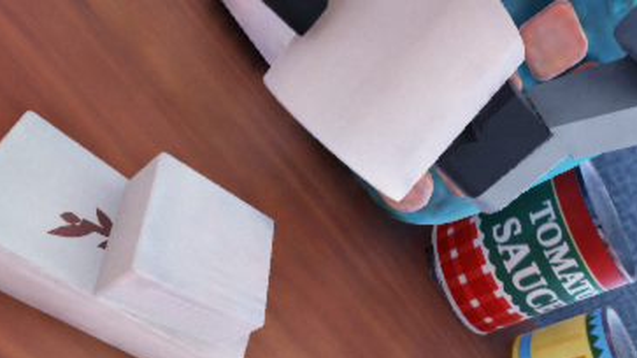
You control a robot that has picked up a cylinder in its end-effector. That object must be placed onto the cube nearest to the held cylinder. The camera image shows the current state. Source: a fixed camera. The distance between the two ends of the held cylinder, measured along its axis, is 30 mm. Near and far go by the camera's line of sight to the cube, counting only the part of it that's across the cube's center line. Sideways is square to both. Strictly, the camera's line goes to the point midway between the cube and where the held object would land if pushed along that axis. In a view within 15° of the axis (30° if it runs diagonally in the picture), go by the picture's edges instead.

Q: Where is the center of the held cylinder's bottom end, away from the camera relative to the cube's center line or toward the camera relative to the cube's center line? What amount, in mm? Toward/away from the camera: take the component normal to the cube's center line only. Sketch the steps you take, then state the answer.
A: Leading end at (334, 142), cube at (215, 240)
Gap along the axis ≈ 38.2 mm
Pushed straight on, it lands at (200, 235)
Its miss has a component of 8.6 px toward the camera
Scale that way ≈ 3.49 px/mm
Offset = 8.6 / 3.49 = 2.5 mm
Final answer: Toward, 2.5 mm
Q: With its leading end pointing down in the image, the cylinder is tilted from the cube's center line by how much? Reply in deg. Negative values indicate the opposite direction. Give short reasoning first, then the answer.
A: Leading end at (334, 142)
20 mm back along its center line: (415, 43)
If it were straight, that would be at (432, 75)
The difference has a component of 38.7 px up in the image
At about 7.04 px/mm, that's 38.7 / 7.04 = 5.5 mm
Its tail end leans asin(5.5 / 20) = 16° that way, so its leading end points down in the image
Final answer: 16
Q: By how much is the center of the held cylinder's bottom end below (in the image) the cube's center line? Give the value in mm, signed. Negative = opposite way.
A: -2.6
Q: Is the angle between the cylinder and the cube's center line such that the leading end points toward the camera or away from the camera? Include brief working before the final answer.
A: If it were straight, the cylinder would be seen about 61° from end-on
It's seen about 85° from end-on
Its tail end leans 85 - 61 = 24° away from the camera, so its leading end points toward the camera
Final answer: Toward
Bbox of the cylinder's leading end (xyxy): [262, 78, 399, 201]
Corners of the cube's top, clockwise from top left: (162, 147), (276, 220), (265, 328), (130, 269)
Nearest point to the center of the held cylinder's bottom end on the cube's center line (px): (349, 152)
